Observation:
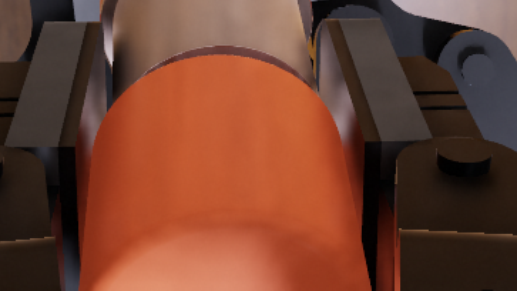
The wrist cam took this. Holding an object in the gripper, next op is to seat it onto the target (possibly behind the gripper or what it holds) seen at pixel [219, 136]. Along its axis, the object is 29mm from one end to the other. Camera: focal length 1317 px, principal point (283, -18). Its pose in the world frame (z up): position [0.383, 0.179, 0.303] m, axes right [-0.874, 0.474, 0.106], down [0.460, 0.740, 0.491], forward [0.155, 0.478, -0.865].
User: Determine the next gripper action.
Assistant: Swing the object's tail end 5 degrees further from the camera, pivoting on its leading end. Move the object 0.8 mm further from the camera. Then push it straight on.
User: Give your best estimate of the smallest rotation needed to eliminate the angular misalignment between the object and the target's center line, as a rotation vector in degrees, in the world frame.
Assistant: [-5, 1, 0]
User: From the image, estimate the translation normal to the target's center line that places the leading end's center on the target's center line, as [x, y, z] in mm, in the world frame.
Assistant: [-0.1, 0.9, 0.0]
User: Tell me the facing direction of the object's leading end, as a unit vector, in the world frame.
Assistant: [0.01, 0.09, -1.00]
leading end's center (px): (218, 165)
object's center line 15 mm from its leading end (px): (222, 249)
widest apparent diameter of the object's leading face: 251 px
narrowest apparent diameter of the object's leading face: 213 px
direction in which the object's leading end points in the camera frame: [-0.07, -0.42, 0.91]
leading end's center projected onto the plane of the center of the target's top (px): (214, 131)
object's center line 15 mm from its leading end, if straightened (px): (227, 260)
